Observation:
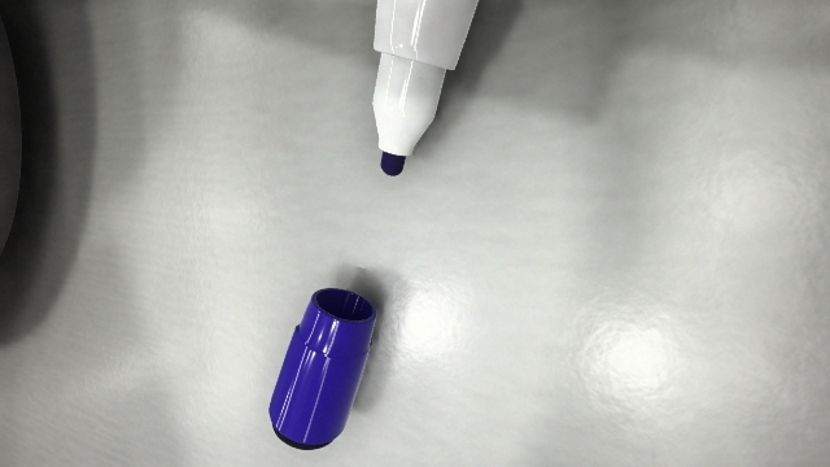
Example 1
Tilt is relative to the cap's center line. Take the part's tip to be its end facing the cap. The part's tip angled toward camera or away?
away

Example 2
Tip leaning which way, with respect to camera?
Away from the camera.

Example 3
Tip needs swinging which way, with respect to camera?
Toward the camera.

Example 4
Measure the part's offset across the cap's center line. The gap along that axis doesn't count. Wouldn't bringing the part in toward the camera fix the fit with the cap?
Yes

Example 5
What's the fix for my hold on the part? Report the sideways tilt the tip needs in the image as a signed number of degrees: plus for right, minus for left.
-6°

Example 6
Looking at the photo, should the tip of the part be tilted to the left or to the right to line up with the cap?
To the left.
